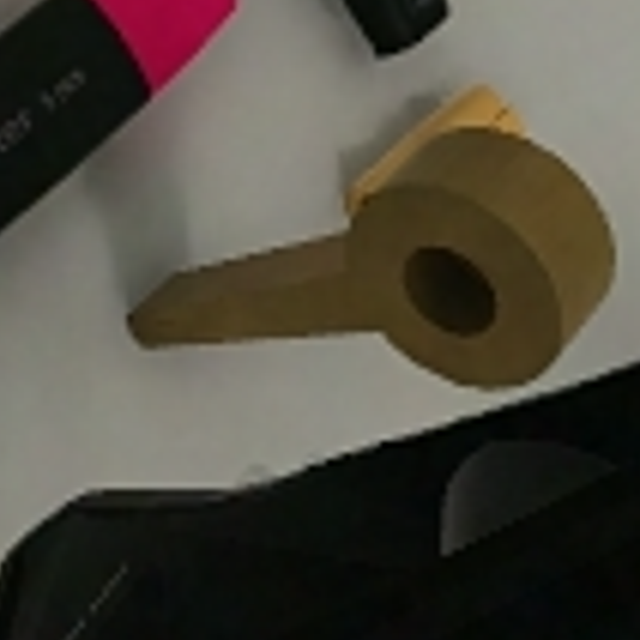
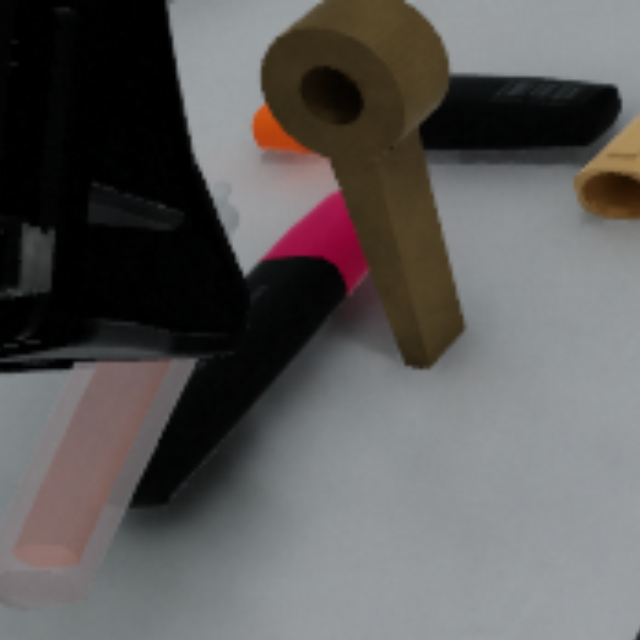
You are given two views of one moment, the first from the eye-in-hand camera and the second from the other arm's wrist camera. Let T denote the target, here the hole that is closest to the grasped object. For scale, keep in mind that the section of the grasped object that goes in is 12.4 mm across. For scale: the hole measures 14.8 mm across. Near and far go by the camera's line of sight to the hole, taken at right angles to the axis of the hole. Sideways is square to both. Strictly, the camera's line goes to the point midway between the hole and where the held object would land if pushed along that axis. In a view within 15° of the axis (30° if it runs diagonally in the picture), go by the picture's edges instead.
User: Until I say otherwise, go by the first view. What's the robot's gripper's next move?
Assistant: Swing the grasped object's rear end 16.7 deg closer to the camera, pivoting on its leading end. Shift the grasped object 2.4 mm left and 1.6 mm farther from the camera. Then slide it straight in.
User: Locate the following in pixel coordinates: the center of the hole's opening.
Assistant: [448, 292]
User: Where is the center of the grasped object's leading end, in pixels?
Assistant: [328, 454]
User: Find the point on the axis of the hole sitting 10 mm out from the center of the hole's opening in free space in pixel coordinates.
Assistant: [411, 334]
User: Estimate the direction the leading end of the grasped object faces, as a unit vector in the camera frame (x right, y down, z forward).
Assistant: [0.68, -0.69, 0.26]
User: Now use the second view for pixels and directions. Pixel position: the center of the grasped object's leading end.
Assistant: [225, 182]
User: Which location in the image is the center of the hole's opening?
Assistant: [331, 96]
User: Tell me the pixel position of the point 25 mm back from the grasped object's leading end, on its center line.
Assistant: [170, 285]
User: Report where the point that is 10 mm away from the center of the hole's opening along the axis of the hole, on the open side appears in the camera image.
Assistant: [300, 122]
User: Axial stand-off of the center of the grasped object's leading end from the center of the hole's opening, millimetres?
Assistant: 34.5 mm
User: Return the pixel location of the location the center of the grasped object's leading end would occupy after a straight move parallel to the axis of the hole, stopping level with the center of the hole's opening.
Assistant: [333, 85]
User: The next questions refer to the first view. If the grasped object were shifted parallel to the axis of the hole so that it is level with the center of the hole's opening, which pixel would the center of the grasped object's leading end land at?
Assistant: [467, 297]
